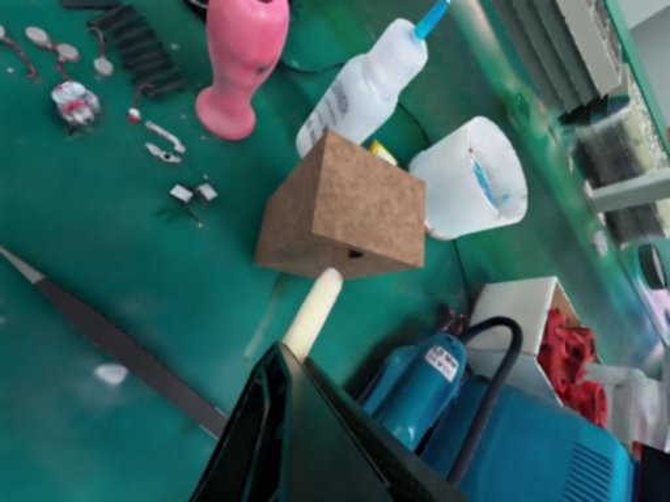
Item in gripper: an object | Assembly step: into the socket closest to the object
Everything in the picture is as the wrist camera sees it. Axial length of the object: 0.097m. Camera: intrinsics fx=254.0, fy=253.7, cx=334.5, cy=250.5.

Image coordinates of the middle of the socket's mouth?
(344,252)

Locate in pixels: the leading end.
(335,271)

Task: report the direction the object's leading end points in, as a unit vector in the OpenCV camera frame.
[0.47, -0.81, 0.34]

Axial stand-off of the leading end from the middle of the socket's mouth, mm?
7 mm

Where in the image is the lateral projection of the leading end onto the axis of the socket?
(342,270)

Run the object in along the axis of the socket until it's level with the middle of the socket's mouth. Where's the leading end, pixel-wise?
(337,254)

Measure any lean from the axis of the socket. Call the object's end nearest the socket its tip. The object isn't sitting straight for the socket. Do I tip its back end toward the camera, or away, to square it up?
Away

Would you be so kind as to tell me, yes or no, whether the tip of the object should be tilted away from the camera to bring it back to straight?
No

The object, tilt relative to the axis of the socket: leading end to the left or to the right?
Right

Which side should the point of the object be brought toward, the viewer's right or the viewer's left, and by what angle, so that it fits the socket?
The viewer's left, 21°

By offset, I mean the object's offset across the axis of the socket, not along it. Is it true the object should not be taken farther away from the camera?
Yes
